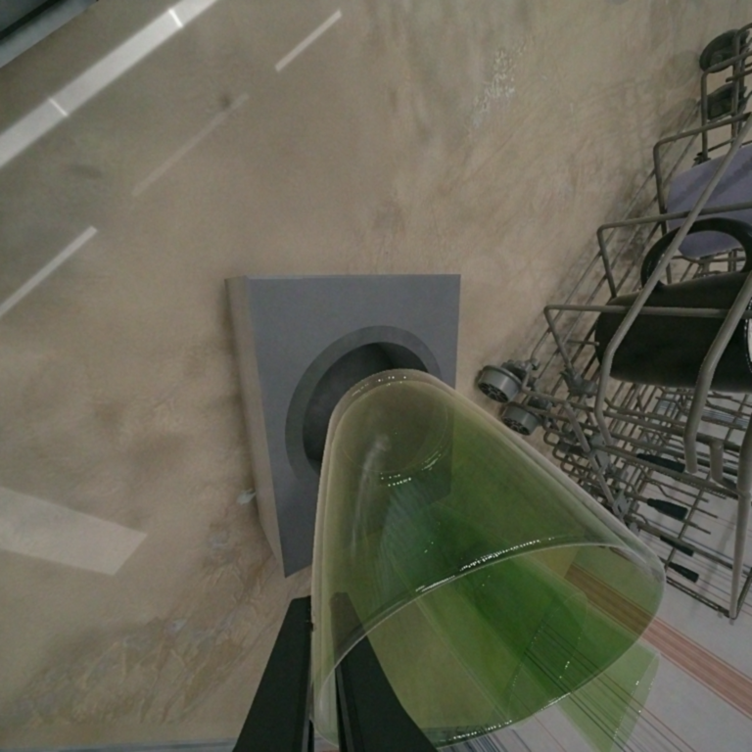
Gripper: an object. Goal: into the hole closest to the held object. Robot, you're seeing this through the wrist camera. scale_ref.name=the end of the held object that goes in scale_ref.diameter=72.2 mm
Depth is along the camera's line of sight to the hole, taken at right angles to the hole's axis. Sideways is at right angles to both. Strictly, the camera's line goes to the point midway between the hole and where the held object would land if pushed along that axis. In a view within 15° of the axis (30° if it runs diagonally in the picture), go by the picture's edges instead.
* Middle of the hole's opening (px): (376,419)
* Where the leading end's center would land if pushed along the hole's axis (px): (379,418)
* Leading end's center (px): (393,427)
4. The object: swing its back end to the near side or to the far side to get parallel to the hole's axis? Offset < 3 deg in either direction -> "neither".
Far side
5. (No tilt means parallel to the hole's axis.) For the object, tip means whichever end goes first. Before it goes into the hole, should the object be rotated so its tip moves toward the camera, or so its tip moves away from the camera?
It should be rotated so its tip moves toward the camera.
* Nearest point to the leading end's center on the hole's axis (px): (391,427)
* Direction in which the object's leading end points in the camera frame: [-0.21, -0.43, 0.88]
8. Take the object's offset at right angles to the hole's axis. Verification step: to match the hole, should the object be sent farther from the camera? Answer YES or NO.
NO
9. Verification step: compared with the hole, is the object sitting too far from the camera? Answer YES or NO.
YES
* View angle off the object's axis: 38.4 deg
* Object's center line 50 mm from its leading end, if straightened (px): (479,477)
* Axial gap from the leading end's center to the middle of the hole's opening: 12 mm
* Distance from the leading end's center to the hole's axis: 2 mm
